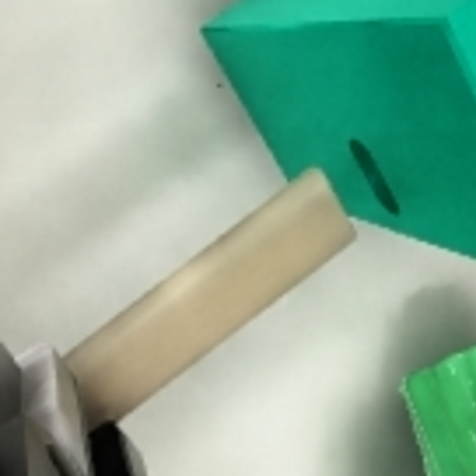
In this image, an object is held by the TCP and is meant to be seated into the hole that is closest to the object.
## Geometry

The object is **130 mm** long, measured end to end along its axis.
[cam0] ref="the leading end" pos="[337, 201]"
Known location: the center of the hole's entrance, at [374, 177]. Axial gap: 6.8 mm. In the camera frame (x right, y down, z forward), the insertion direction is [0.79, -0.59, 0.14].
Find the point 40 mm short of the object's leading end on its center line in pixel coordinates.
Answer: [128, 363]
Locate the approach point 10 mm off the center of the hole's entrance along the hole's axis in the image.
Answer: [324, 216]
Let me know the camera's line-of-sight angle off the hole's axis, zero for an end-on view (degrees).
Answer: 68 degrees
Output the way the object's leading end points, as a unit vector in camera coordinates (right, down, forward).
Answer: [0.79, -0.59, 0.15]
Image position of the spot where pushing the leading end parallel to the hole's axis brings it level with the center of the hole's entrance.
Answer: [371, 175]
